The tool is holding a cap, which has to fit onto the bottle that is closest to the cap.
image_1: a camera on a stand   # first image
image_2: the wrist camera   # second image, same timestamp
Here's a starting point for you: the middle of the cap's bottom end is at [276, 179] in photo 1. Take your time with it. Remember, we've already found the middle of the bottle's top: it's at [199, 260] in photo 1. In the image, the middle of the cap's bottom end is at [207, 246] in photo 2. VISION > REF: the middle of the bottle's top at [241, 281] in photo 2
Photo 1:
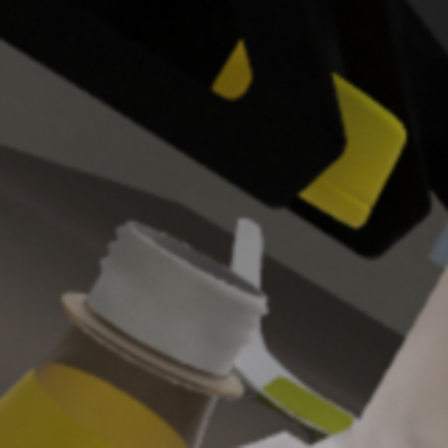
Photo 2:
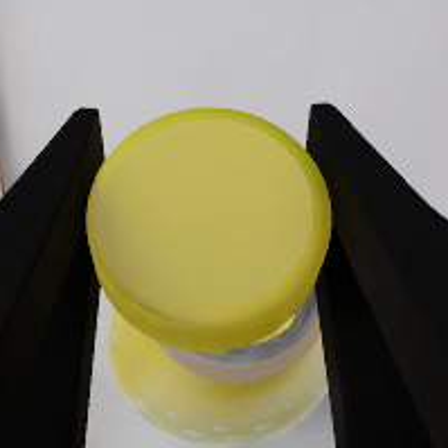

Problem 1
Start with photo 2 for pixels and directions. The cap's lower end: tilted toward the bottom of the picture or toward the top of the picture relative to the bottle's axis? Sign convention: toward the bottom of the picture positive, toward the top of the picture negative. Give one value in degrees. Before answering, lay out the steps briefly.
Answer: Lower end at [207, 246]
10 mm back along its center line: [208, 227]
If it were straight, that would be at [208, 229]
The difference has a component of 1.8 px toward the top of the picture
At about 7.26 px/mm, that's 1.8 / 7.26 = 0.2 mm
Its tail end leans asin(0.2 / 10) = 1° that way, so its lower end points toward the bottom of the picture
So: +1

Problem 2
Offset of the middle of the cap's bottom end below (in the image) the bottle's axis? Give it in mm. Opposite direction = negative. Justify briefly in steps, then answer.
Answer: Lower end at [207, 246], bottle at [241, 281]
Gap along the axis ≈ 17.4 mm
Pushed straight on, it lands at [206, 270]
Its miss has a component of 12.1 px toward the top of the picture
Scale that way ≈ 5.83 px/mm
Offset = 12.1 / 5.83 = 2.1 mm
So: -2.1
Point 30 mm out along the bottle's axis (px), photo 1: [287, 90]
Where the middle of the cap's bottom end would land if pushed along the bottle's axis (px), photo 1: [226, 273]

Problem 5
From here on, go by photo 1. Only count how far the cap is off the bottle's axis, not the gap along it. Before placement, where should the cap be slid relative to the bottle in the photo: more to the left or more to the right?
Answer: It should be slid more to the left.

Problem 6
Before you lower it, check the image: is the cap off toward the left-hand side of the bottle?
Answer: No

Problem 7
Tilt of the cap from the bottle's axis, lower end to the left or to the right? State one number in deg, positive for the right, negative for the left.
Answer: -1
